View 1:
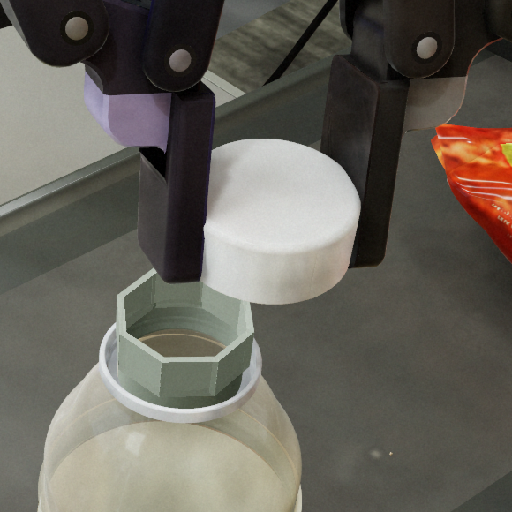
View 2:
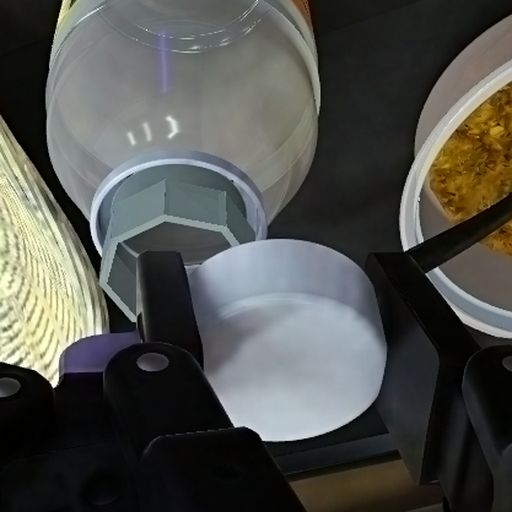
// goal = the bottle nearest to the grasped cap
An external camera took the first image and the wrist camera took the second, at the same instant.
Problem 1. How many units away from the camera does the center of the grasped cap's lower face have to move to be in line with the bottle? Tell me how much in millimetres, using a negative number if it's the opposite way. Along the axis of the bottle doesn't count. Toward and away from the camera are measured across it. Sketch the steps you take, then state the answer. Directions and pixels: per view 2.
View 2: leading end at (272, 315), bottle at (177, 277)
View 1: leading end at (263, 245), bottle at (185, 312)
Let g be the gap along the axis, d the offset away from view 2's camera, and s the offset to the right in view 2
s ≈ 16.0 mm
In view 2 it looks 6.5 mm out along the axis: 0.67 g + 0.74 d - 0.05 s = 6.5
In view 1 it looks 14.7 mm out along the axis: 0.72 g - 0.63 d + 0.31 s = 14.7
Solving: g = 12.4 mm, d = -1.3 mm
=> 1.3
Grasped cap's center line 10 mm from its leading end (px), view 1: (269, 206)
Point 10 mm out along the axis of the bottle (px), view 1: (189, 276)
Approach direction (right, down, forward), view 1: [-0.01, 0.67, 0.74]
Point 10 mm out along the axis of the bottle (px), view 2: (177, 315)
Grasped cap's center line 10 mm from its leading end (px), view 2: (277, 359)
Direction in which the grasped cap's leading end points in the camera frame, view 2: [0.07, -0.65, 0.76]
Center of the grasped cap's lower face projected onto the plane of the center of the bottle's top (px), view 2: (267, 267)
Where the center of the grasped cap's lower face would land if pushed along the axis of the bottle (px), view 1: (255, 291)
